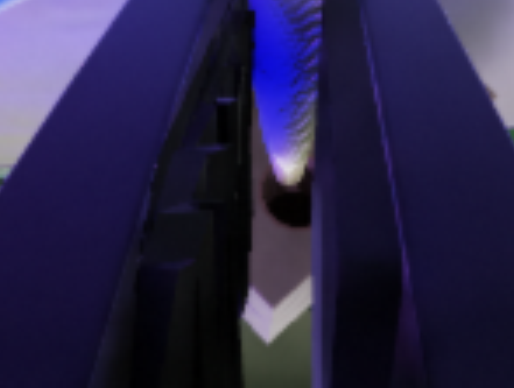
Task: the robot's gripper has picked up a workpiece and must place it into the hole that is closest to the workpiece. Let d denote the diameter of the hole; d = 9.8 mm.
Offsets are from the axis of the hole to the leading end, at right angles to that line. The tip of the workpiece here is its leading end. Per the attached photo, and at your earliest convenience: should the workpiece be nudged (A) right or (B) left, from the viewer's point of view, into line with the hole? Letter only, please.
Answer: A
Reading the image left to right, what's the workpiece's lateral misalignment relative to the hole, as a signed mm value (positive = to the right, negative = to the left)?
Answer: -1.6 mm
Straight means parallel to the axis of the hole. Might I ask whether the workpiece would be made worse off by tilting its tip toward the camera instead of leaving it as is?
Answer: Yes
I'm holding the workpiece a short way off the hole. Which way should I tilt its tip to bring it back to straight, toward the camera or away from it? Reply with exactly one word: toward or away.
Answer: away
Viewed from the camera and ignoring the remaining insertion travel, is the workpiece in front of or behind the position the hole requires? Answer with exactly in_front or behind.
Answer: in_front
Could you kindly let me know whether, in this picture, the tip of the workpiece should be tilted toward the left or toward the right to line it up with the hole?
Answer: The tip should be tilted toward the left.
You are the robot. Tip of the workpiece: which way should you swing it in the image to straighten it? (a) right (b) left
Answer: b
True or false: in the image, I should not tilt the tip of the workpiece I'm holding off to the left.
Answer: False
